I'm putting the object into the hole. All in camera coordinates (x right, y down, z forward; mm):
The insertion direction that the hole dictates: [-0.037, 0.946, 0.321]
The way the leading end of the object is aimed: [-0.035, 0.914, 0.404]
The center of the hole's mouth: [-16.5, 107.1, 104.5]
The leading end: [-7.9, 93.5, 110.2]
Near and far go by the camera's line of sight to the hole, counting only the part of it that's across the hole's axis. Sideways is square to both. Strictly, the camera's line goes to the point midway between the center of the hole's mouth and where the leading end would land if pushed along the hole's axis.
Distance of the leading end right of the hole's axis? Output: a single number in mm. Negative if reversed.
9.2
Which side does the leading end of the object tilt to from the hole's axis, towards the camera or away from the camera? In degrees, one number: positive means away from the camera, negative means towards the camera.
5
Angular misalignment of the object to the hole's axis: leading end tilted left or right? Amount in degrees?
right, 1°
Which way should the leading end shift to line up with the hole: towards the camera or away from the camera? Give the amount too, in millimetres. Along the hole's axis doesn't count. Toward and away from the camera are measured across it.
towards, 8.9 mm
